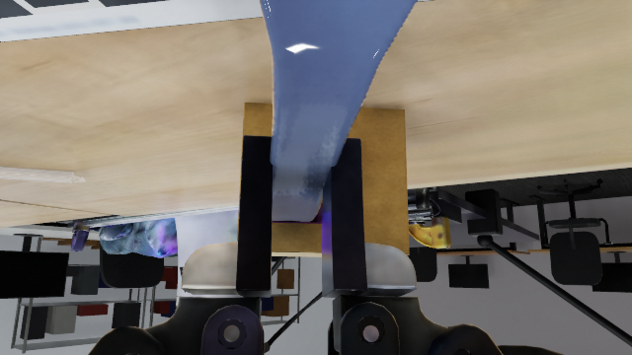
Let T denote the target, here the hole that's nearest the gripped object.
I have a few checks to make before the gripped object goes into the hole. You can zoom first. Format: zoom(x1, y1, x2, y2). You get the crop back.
zoom(210, 150, 340, 280)
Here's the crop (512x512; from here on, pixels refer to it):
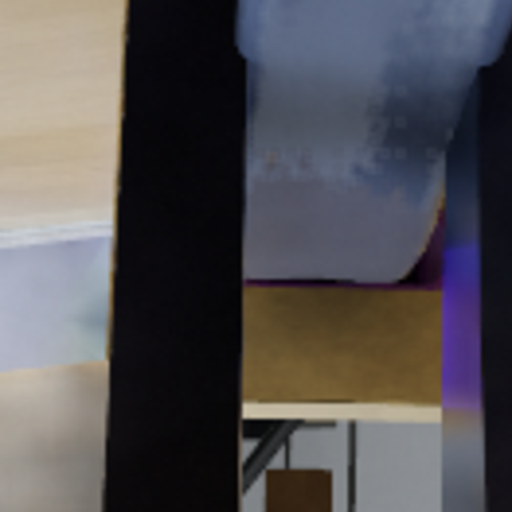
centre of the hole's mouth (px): (326,229)
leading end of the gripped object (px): (316,267)
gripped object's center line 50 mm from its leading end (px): (346,116)
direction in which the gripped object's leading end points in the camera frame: [-0.10, 0.31, 0.95]
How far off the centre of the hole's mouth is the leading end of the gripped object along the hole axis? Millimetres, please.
Unclear when looking along the axis: about 0 to 14 mm. A look from the side would help.
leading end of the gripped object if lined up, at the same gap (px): (327,227)
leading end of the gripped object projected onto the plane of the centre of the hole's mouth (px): (315,269)
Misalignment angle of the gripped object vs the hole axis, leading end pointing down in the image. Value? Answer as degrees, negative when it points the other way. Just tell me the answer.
5
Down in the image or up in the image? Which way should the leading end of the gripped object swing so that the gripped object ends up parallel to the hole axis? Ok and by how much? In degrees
up, 5 deg
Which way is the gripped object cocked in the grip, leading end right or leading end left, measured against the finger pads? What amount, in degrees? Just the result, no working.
left, 1 deg
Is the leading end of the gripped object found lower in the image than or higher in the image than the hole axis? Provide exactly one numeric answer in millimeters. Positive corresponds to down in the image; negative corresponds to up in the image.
4
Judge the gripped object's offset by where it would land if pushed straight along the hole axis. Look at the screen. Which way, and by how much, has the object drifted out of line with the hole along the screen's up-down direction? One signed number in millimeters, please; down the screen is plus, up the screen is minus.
+4 mm
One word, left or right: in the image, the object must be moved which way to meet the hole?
right
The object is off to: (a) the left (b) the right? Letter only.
a
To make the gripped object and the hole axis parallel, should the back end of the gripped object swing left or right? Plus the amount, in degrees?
left, 1 deg
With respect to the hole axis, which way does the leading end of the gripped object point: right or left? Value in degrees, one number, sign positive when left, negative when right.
1
